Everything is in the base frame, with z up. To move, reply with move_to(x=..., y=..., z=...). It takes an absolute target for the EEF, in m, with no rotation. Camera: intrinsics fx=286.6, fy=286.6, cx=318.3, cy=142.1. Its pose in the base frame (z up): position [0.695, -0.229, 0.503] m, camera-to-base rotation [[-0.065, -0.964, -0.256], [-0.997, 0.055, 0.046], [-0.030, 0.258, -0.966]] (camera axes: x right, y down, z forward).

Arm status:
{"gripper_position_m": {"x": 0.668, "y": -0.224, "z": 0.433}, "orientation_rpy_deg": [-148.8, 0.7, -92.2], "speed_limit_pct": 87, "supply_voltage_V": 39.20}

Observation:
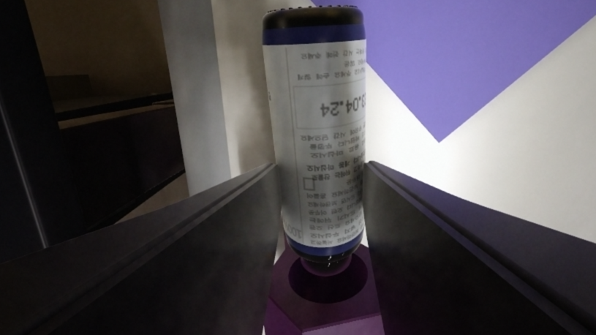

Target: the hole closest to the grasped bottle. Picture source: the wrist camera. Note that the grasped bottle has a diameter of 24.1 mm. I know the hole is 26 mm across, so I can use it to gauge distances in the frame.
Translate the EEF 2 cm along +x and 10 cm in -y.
move_to(x=0.688, y=-0.324, z=0.433)
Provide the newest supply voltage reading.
39.20 V
